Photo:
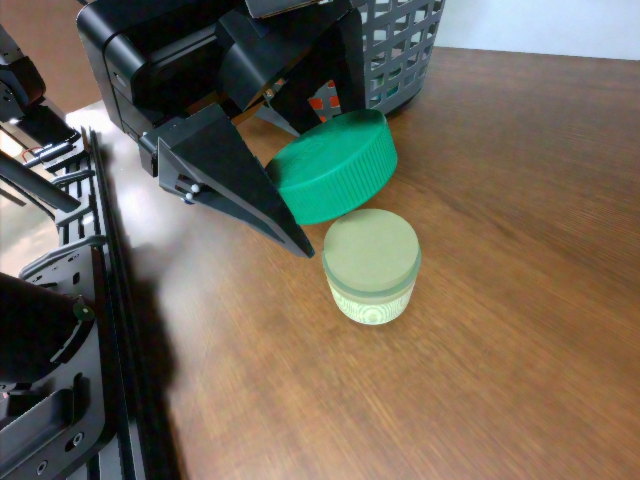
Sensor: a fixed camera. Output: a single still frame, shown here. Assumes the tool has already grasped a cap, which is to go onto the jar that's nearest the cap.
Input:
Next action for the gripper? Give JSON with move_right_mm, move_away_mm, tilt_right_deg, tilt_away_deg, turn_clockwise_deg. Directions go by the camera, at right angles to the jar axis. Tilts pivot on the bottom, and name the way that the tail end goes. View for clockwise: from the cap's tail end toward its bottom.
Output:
{"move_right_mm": 17.0, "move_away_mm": -11.4, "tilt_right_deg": 16, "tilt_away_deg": -10, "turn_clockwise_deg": 0}
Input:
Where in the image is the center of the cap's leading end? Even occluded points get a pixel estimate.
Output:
[332, 180]
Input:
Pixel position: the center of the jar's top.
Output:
[368, 242]
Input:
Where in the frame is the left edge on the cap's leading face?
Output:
[280, 202]
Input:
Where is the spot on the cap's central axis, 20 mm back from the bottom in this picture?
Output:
[315, 145]
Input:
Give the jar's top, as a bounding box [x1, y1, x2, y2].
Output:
[323, 208, 418, 284]
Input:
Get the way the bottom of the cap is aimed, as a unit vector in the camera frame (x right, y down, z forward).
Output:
[0.44, 0.66, 0.61]
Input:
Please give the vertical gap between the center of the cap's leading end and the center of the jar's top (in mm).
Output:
44.0 mm
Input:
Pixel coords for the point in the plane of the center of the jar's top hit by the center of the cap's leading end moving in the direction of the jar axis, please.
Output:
[341, 231]
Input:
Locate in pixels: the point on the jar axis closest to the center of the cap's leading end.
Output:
[367, 190]
